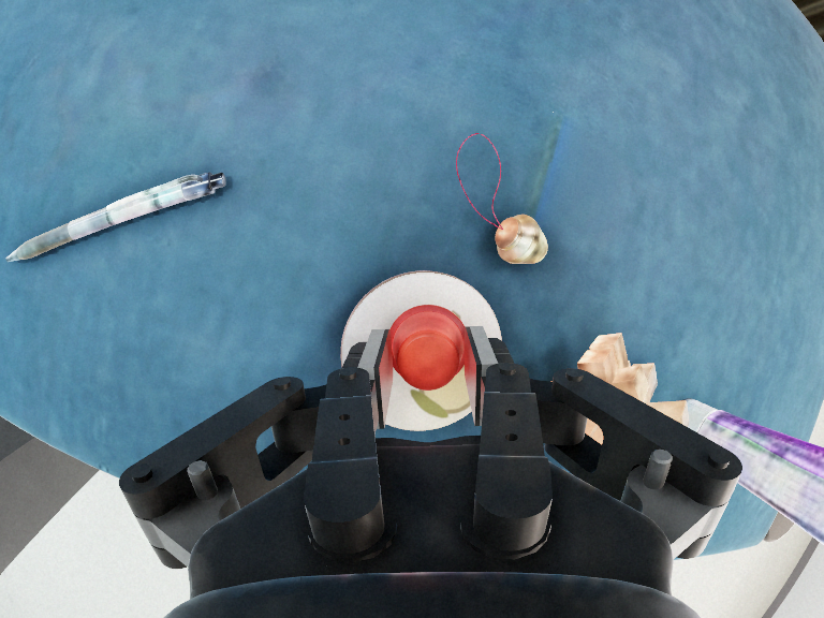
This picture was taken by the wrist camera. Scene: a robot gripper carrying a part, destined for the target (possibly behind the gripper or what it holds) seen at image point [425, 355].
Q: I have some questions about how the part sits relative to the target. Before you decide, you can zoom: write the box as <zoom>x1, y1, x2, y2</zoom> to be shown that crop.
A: <zoom>210, 190, 600, 580</zoom>
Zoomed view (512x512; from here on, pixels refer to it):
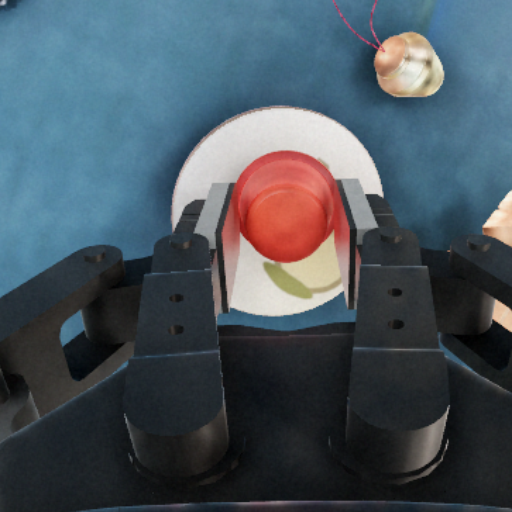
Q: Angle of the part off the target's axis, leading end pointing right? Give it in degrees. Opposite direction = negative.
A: 11
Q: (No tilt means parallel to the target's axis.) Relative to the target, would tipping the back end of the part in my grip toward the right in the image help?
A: Yes
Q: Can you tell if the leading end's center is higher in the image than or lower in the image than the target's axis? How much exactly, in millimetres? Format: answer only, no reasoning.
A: 6 mm higher
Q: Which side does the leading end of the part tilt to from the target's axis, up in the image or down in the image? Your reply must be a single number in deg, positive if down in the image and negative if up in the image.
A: 0
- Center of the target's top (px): [282, 216]
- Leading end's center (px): [286, 203]
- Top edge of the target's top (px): [282, 107]
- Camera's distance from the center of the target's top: 17.7 cm
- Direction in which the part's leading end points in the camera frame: [0.04, -0.14, 0.99]
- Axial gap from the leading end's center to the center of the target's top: 7 mm
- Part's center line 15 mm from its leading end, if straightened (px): [296, 214]
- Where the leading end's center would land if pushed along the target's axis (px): [281, 198]
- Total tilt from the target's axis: 11°
